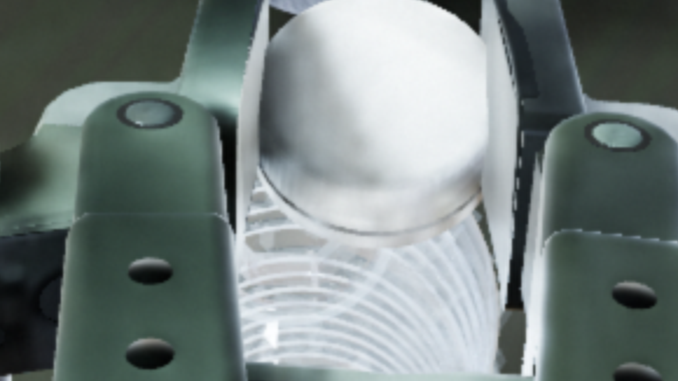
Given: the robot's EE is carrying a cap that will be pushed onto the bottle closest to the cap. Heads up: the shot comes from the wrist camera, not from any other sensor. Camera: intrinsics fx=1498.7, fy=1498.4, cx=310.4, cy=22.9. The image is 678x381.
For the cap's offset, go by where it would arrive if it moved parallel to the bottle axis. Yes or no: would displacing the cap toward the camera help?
No
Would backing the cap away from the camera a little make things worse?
No
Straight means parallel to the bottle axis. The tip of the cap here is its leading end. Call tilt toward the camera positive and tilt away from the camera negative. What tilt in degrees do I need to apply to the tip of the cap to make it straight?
-9°
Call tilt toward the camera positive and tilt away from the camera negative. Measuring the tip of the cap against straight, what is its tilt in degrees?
+9°
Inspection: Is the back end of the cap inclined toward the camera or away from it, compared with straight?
The back end is inclined 9° away from the camera.
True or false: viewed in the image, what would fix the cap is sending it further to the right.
False
